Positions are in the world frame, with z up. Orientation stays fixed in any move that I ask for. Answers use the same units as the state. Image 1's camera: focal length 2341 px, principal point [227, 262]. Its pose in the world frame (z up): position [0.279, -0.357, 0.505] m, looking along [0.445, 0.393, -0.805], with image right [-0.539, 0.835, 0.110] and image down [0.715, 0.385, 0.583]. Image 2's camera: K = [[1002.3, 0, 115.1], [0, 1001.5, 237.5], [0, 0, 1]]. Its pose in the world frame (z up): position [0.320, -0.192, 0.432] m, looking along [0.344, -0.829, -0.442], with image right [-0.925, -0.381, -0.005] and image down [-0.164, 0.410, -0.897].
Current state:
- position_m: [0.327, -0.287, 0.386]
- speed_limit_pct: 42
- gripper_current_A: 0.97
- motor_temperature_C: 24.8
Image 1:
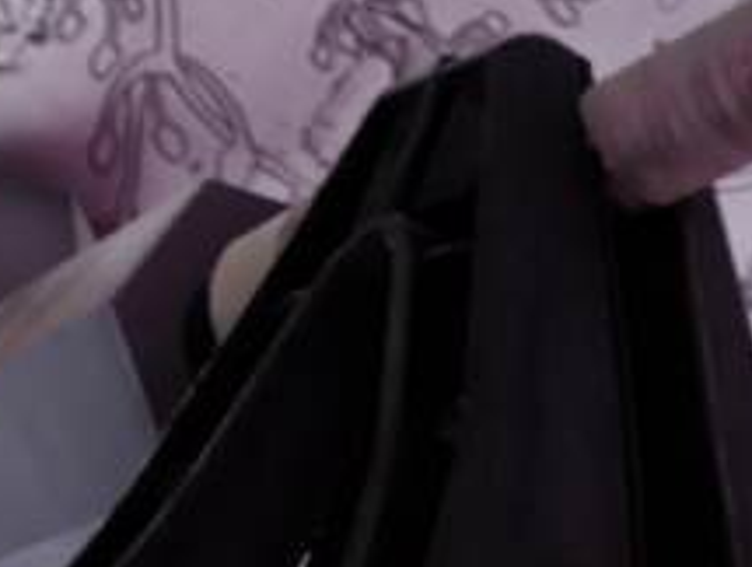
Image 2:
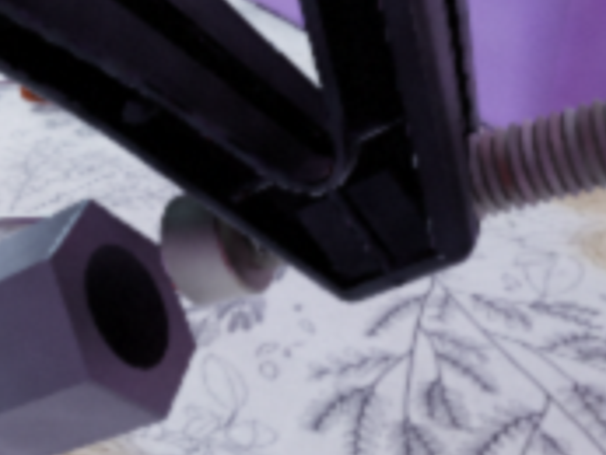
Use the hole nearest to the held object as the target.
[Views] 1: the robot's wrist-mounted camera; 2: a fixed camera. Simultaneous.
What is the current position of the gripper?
[0.327, -0.287, 0.386]

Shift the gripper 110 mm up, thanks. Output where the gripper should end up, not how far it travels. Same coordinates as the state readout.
[0.327, -0.287, 0.496]

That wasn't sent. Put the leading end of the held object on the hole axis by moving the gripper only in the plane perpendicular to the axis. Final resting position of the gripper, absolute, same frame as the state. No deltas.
[0.326, -0.283, 0.384]
